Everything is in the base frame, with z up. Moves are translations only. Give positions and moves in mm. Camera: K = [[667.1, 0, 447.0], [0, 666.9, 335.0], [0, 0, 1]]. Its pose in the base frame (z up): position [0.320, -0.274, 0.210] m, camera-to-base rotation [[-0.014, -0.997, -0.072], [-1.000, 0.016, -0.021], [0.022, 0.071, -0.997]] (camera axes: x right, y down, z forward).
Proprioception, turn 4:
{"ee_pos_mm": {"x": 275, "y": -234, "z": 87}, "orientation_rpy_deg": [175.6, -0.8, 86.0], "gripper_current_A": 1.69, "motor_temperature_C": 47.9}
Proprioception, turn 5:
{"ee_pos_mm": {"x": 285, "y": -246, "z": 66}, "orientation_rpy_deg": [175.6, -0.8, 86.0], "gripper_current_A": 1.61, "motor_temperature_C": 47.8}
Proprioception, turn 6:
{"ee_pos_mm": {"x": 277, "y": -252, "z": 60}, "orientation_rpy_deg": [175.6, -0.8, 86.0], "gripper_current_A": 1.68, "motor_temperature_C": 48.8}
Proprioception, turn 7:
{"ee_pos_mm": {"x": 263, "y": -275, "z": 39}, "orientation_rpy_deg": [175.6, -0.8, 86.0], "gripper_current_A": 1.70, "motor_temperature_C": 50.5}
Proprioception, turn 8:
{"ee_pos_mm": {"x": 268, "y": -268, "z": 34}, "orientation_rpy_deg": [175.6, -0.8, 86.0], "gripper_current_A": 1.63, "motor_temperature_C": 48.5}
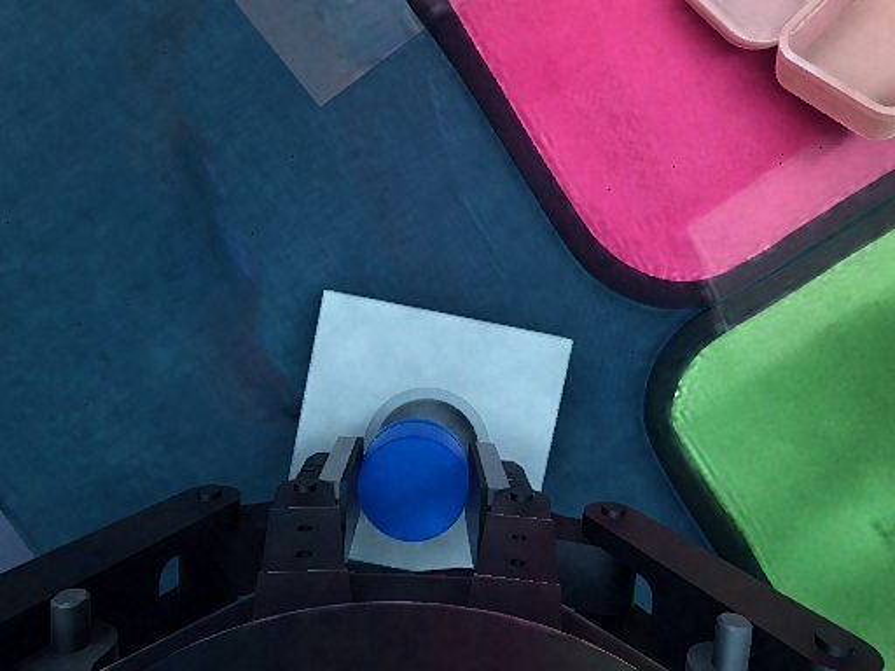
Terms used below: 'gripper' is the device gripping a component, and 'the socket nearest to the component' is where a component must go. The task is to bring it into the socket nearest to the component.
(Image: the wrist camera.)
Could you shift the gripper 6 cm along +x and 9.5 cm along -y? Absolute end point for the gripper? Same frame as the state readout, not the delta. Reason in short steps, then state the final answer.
Now at {"x": 268, "y": -268, "z": 34}
Move by {"x": 60, "y": -95, "z": 0}
x: 268 + 60 = 328
y: -268 - 95 = -363
z: 34 + 0 = 34
=> {"x": 328, "y": -363, "z": 34}
